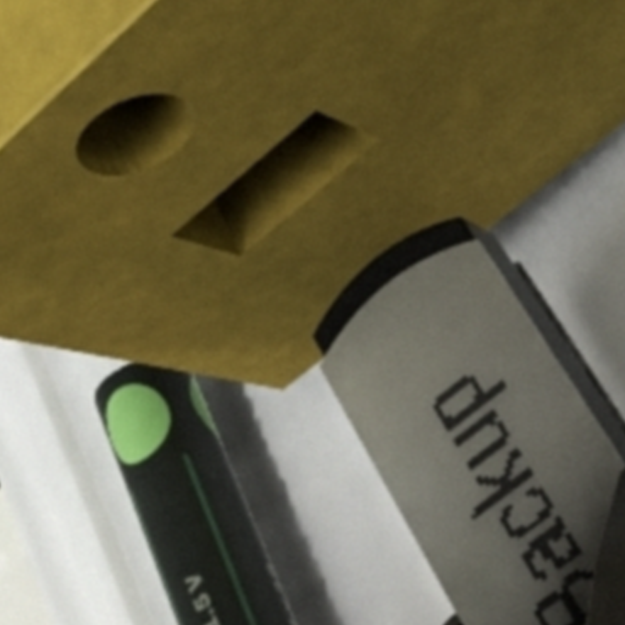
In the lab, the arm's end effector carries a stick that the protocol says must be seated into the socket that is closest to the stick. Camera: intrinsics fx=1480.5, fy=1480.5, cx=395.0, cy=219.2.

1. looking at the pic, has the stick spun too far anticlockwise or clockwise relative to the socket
clockwise
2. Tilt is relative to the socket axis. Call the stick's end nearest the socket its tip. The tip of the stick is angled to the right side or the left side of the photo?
It is angled to the left side.
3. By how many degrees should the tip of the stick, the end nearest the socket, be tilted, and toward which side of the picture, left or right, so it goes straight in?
3° to the right
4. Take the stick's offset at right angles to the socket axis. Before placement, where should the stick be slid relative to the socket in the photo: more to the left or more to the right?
It should be slid more to the left.
